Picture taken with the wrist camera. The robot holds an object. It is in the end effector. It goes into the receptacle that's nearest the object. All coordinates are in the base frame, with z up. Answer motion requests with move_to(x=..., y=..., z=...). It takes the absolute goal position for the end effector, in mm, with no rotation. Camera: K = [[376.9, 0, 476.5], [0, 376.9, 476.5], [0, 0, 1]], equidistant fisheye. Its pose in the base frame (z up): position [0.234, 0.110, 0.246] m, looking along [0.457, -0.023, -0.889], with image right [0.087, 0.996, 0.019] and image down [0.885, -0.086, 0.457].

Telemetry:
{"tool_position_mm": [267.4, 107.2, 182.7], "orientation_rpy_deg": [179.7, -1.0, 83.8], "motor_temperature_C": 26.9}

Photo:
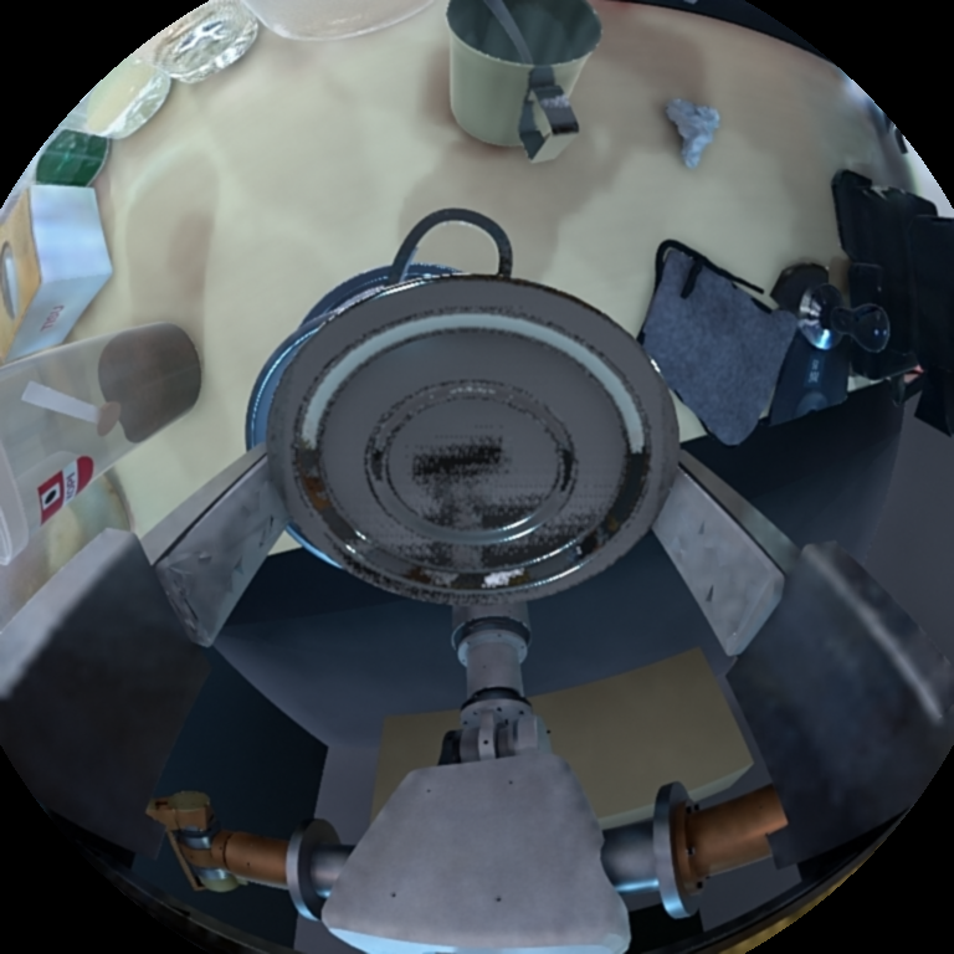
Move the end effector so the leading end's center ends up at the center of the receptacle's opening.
move_to(x=269.7, y=86.4, z=170.5)
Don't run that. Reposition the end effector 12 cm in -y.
move_to(x=267.4, y=-12.8, z=182.7)
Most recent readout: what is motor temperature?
26.9 C
